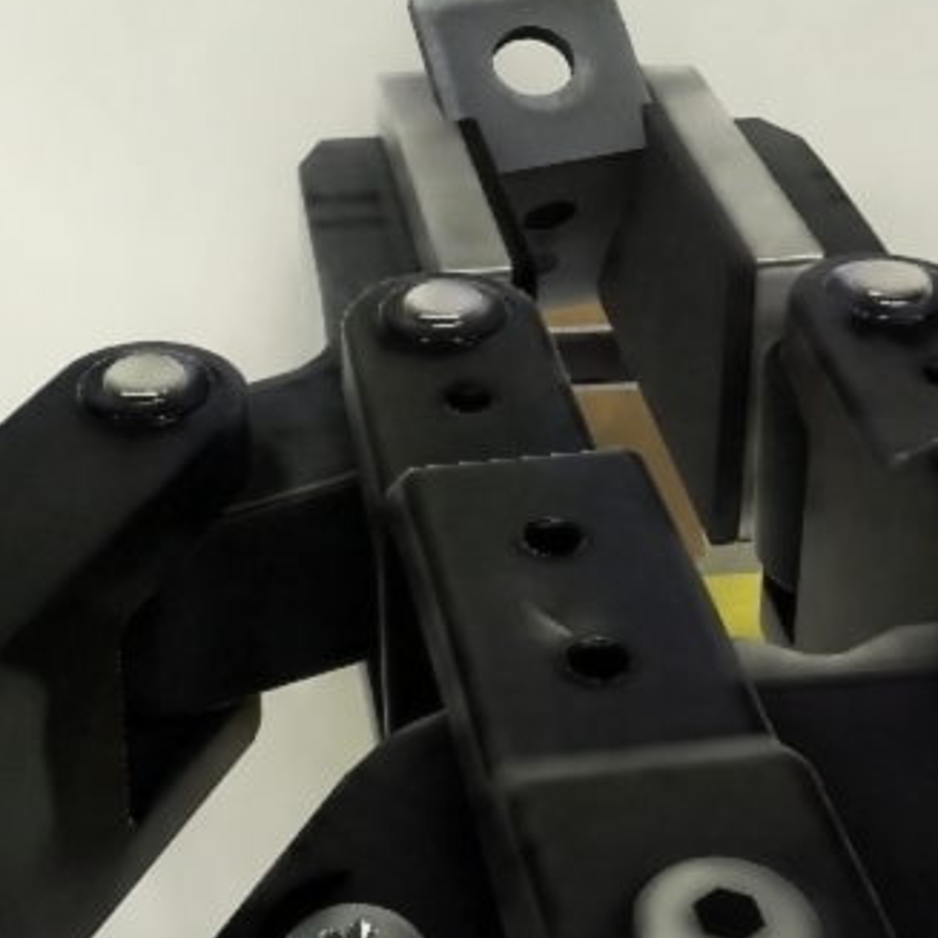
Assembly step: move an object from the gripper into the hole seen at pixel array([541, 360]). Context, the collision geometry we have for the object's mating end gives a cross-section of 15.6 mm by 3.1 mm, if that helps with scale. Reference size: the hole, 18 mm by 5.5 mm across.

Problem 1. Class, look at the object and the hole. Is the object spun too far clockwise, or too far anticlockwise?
anticlockwise
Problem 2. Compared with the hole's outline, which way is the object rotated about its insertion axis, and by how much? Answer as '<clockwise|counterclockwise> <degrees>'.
counterclockwise 9
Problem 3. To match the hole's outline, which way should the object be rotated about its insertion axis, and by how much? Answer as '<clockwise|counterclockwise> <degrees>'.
clockwise 9
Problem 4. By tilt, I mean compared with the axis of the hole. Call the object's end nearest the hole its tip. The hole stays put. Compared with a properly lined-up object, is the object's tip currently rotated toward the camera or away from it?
The tip is rotated 6° toward the camera.
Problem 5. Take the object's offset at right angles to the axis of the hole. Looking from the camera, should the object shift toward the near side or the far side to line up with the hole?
Far side
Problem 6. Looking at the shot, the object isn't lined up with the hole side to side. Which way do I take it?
Right
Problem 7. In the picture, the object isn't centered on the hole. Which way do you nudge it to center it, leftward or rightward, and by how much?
Rightward, 4.0 mm
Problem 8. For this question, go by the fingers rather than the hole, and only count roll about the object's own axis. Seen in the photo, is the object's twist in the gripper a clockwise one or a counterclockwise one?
It's a counterclockwise twist.
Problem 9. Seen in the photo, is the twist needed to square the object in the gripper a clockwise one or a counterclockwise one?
It's a clockwise twist.
